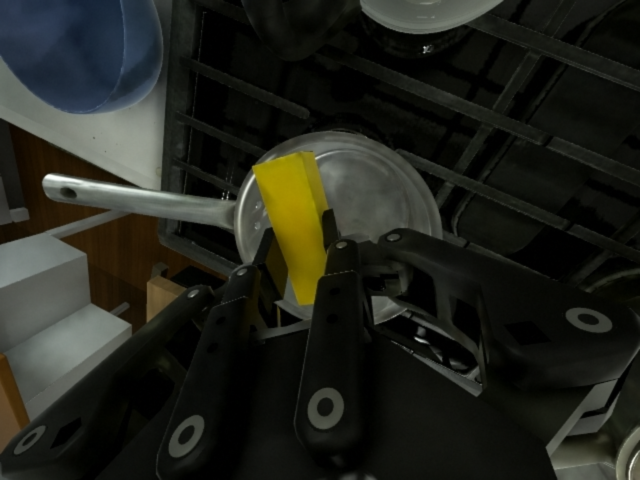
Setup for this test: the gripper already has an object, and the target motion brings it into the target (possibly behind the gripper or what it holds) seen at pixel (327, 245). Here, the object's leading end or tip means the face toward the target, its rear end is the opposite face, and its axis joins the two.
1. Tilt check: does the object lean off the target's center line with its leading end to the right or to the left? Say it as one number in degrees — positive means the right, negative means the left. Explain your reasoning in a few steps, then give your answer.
Leading end at (311, 223)
20 mm back along its center line: (302, 234)
If it were straight, that would be at (301, 235)
The difference has a component of 1.1 px to the right
At about 1.77 px/mm, that's 1.1 / 1.77 = 0.6 mm
Its rear end leans asin(0.6 / 20) = 2° that way, so its leading end points to the left
So: -2
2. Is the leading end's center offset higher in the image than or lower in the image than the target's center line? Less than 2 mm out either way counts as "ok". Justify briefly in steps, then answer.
Leading end at (311, 223), target at (327, 245)
Gap along the axis ≈ 24.6 mm
Pushed straight in, it lands at (321, 212)
Its miss has a component of 32.6 px toward the top of the picture
Scale that way ≈ 1.29 px/mm
Offset = 32.6 / 1.29 = 25.3 mm
So: Higher
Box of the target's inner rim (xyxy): [237, 139, 435, 324]
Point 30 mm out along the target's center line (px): (317, 265)
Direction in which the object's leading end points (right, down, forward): [0.21, -0.34, 0.92]
